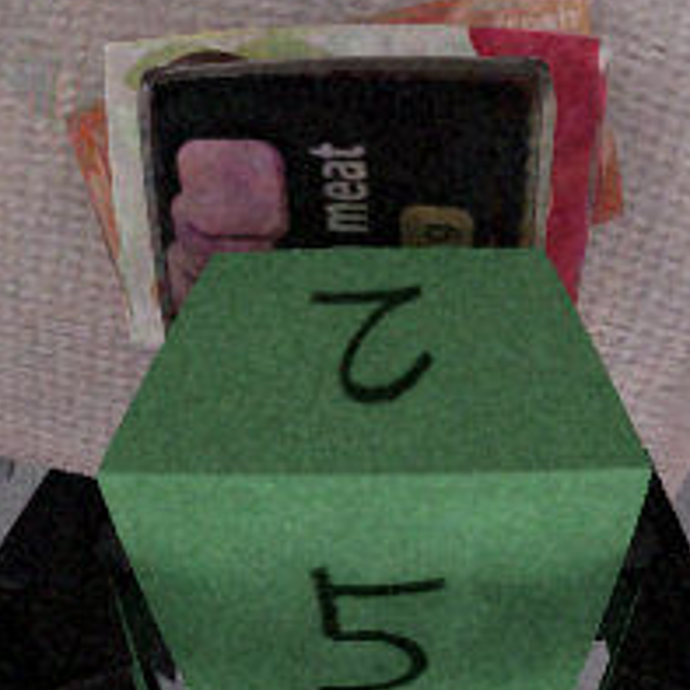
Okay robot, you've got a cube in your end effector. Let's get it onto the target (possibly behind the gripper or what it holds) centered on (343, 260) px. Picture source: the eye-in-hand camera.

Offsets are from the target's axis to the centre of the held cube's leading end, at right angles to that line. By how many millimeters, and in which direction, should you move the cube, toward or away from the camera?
27.2 mm toward the camera

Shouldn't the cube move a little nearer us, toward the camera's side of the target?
Yes

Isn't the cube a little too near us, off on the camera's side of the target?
No

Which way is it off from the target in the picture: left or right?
Right

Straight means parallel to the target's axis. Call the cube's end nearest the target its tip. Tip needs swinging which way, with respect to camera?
Away from the camera.
